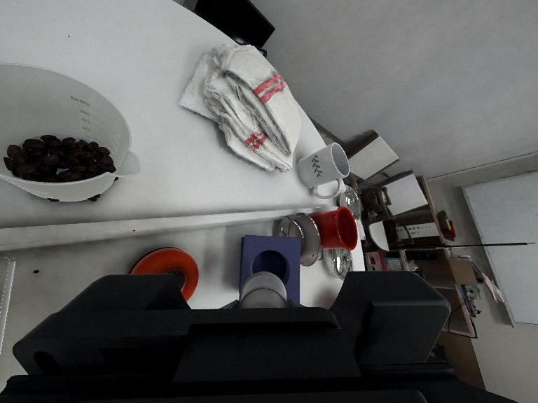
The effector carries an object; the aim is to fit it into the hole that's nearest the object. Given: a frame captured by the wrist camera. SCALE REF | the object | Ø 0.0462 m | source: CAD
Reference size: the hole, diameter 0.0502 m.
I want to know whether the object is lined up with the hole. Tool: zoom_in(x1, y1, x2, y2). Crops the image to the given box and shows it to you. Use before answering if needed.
zoom_in(160, 210, 320, 370)
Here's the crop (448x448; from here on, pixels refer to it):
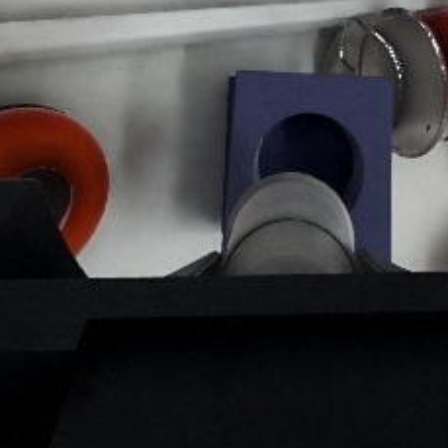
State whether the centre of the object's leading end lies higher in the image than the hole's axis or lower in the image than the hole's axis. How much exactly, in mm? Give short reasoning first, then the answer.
Leading end at (289, 239), hole at (309, 170)
Gap along the axis ≈ 40.9 mm
Pushed straight in, it lands at (289, 215)
Its miss has a component of 44.8 px toward the bottom of the picture
Scale that way ≈ 2.42 px/mm
Offset = 44.8 / 2.42 = 18.5 mm
Final answer: Lower, 18.5 mm
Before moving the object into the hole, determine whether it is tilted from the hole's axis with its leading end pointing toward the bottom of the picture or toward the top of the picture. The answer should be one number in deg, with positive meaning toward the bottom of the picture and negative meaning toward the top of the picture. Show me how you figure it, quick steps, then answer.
Leading end at (289, 239)
30 mm back along its center line: (289, 268)
If it were straight, that would be at (290, 266)
The difference has a component of 1.7 px toward the bottom of the picture
At about 3.7 px/mm, that's 1.7 / 3.7 = 0.5 mm
Its rear end leans asin(0.5 / 30) = 1° that way, so its leading end points toward the top of the picture
Final answer: -1
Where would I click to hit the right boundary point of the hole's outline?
(364, 170)
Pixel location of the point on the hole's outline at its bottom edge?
(309, 231)
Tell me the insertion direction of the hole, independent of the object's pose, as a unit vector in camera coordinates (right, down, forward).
[-0.03, 0.25, 0.97]
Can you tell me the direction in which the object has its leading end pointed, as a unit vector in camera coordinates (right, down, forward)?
[-0.03, 0.24, 0.97]
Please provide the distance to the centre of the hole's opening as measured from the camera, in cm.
23.9 cm
